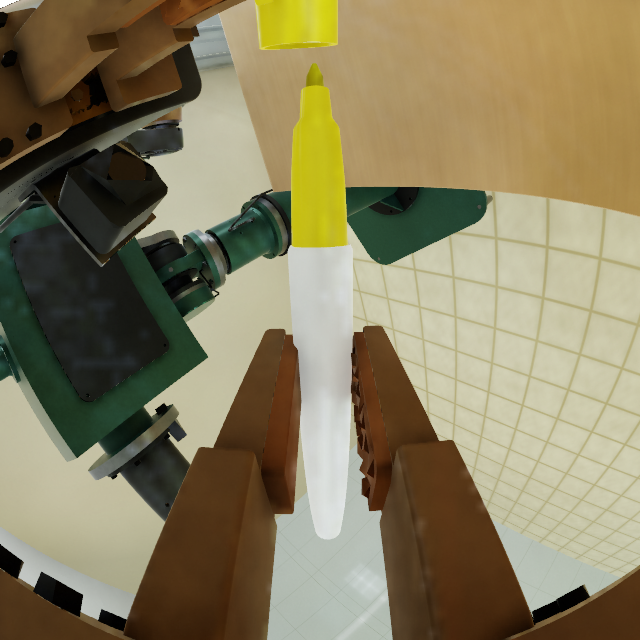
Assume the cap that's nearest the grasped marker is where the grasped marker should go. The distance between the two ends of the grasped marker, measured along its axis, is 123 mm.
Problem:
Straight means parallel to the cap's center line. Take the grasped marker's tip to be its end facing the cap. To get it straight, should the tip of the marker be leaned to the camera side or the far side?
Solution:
Lean it 26° to the camera side.

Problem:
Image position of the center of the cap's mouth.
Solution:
[298, 45]

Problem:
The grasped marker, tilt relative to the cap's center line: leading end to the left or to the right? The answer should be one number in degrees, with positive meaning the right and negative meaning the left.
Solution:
1

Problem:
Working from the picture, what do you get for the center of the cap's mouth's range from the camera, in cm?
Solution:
6.0 cm

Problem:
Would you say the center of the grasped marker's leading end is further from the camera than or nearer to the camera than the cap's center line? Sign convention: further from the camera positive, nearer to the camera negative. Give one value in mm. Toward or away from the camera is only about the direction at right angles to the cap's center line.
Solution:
5.8

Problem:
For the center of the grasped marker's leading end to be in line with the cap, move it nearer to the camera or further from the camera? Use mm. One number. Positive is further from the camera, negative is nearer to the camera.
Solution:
-5.8

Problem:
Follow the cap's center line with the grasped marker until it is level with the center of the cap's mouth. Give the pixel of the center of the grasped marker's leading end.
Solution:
[313, 47]

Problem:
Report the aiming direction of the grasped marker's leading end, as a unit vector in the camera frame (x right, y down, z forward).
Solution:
[-0.03, -0.94, -0.33]

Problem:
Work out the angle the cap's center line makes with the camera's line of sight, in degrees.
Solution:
85°

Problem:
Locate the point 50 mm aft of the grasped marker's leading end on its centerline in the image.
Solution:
[322, 316]

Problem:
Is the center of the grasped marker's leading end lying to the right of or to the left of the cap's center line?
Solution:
Right

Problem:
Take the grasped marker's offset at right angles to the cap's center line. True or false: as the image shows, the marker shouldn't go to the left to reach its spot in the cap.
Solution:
False

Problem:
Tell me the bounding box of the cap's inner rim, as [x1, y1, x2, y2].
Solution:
[264, 42, 332, 49]

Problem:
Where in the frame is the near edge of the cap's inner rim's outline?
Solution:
[297, 42]

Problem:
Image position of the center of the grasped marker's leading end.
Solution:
[314, 64]

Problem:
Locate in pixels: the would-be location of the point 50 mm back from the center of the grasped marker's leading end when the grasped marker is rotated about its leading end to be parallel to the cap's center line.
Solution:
[322, 271]
